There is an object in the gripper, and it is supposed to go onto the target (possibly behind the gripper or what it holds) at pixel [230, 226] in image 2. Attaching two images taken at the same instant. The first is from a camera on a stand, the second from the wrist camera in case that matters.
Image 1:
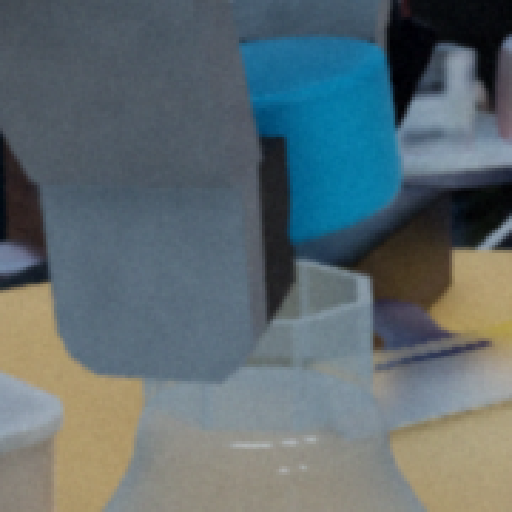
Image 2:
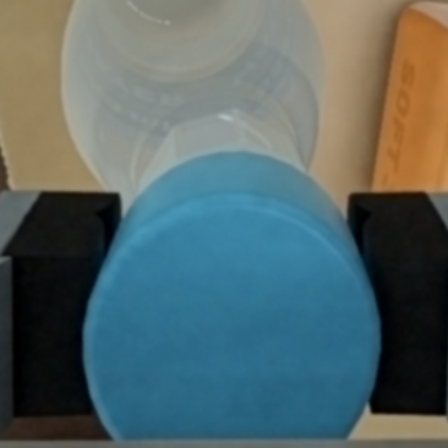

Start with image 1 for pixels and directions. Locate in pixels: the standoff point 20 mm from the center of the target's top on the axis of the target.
x=256, y=103
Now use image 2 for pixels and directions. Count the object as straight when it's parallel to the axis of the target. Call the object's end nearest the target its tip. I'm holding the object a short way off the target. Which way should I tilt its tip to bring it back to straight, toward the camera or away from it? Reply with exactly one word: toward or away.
toward
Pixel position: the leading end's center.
x=233, y=271
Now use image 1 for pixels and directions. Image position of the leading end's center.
x=258, y=204
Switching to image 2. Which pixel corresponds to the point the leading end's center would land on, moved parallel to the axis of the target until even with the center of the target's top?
x=225, y=229
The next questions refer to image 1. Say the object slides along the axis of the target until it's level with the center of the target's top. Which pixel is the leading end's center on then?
x=260, y=291
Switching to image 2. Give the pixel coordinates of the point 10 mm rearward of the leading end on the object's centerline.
x=233, y=319
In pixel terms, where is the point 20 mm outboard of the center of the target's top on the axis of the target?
x=253, y=328
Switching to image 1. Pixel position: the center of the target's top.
x=259, y=288
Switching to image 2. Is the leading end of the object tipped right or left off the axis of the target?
Right
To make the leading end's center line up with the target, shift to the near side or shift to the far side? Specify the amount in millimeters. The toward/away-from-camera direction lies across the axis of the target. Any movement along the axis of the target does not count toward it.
0 mm
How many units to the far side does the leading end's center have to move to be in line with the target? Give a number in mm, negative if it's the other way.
0
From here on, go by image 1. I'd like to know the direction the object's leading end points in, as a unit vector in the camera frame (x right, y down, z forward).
[0.15, 0.97, 0.19]
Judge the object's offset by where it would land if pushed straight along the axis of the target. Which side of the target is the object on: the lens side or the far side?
the lens side
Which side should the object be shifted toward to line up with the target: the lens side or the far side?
the far side
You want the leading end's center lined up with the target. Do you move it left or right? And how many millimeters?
0 mm
